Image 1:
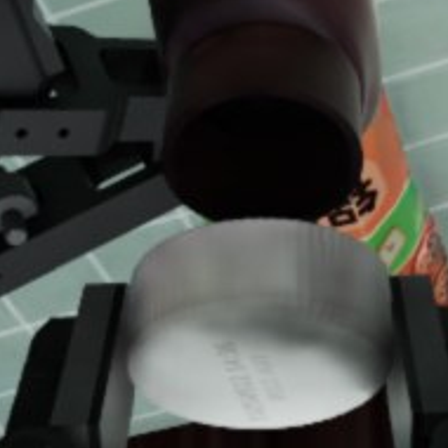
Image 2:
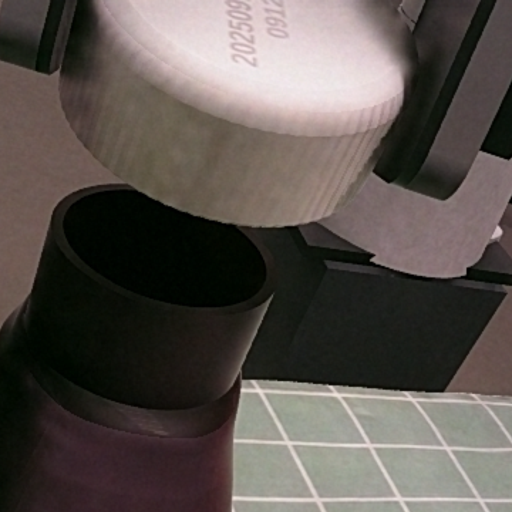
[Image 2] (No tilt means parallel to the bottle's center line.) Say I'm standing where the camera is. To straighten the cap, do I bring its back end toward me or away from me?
Away
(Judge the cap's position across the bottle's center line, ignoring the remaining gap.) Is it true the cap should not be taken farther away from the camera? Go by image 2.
No
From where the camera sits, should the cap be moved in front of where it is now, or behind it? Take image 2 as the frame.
behind
